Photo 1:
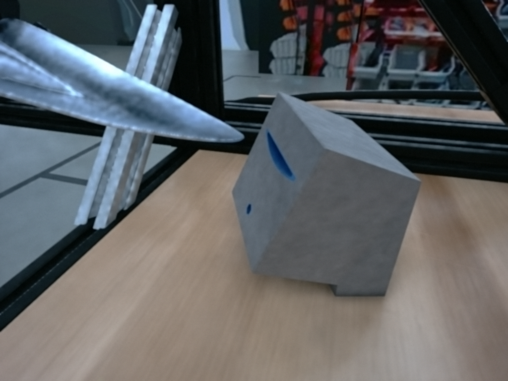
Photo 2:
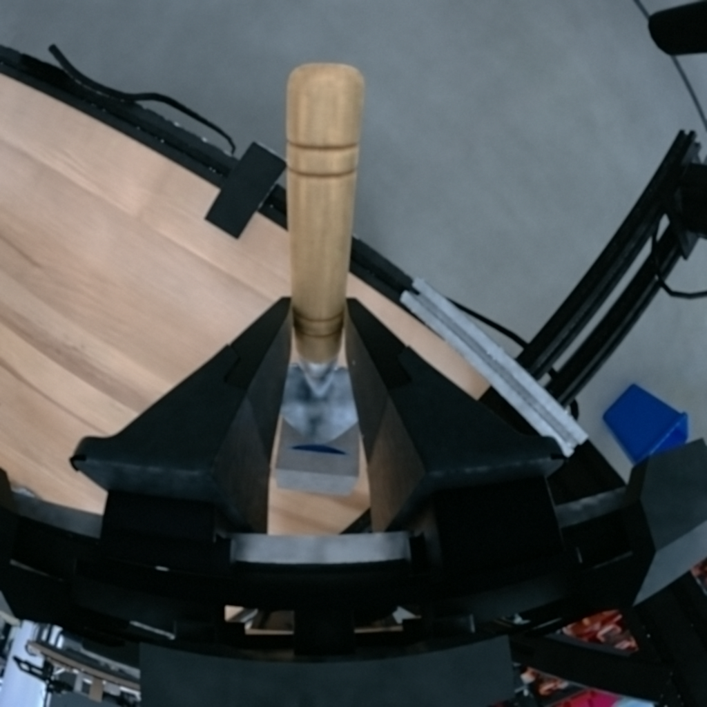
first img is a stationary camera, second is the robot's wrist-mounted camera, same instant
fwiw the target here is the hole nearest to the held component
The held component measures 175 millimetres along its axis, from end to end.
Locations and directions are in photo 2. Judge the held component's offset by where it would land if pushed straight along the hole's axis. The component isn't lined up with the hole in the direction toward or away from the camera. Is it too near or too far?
Too near

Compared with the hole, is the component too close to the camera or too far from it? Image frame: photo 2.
Too close

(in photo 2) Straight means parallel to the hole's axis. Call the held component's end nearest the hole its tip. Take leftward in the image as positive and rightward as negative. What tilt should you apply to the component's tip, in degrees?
5.2°
